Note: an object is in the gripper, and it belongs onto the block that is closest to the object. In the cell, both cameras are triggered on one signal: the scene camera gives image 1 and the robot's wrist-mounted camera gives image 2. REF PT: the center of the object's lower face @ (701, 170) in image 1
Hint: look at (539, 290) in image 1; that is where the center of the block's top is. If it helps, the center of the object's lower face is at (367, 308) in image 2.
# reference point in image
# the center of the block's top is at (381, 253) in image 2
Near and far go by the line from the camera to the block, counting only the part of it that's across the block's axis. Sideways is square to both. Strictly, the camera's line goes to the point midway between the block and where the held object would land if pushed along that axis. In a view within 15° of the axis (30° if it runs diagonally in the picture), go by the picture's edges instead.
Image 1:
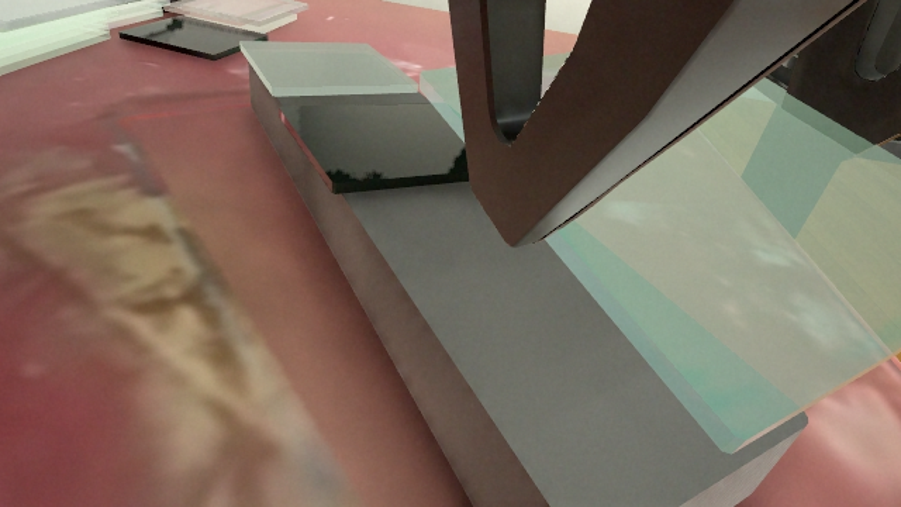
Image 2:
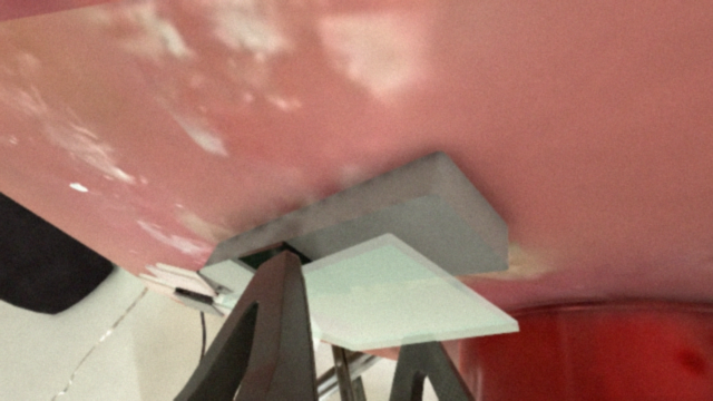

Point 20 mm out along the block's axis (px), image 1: (565, 204)
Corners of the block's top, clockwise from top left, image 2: (282, 240), (441, 189), (510, 270), (350, 287)
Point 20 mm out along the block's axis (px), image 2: (371, 295)
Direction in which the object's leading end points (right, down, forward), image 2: [0.09, -0.78, 0.62]
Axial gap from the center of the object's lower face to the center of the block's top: 32.2 mm
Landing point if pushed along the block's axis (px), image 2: (386, 231)
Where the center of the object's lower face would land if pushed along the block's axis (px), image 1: (635, 319)

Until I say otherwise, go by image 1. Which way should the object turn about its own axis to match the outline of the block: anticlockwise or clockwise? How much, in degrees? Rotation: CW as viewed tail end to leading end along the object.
0 deg

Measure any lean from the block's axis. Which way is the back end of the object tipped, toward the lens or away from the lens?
Toward the lens

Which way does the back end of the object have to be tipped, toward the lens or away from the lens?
Away from the lens
